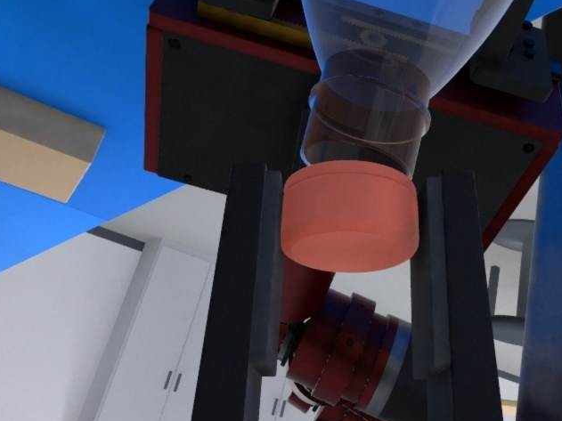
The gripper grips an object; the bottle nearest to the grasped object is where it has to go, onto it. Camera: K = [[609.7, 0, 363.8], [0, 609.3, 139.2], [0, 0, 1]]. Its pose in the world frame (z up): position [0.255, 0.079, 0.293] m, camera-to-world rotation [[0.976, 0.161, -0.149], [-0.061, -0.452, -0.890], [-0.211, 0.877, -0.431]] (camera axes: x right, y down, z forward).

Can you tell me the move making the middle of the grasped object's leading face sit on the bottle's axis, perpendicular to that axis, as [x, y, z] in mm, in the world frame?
[0.8, 4.7, 0.0]
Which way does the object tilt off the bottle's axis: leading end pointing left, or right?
left
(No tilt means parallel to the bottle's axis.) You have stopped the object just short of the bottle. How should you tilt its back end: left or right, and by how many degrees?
Left, 11°
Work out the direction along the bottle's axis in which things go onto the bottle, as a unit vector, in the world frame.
[0.00, 0.00, -1.00]
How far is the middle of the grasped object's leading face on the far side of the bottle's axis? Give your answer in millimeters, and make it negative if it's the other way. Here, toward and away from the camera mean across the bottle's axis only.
4.8
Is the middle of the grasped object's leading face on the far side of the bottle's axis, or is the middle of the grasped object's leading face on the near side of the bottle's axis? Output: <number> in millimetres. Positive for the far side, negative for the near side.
4.8
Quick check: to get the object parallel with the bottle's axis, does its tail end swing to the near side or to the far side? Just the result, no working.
far side
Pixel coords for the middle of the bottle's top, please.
(355, 166)
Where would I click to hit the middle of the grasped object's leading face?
(350, 190)
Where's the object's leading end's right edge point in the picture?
(415, 194)
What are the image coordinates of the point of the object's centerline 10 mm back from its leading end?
(349, 231)
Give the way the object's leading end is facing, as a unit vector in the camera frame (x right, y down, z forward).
[0.01, -0.86, 0.51]
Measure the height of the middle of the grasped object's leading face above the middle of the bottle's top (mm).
3.8
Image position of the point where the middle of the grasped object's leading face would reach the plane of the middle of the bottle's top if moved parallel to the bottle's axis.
(353, 174)
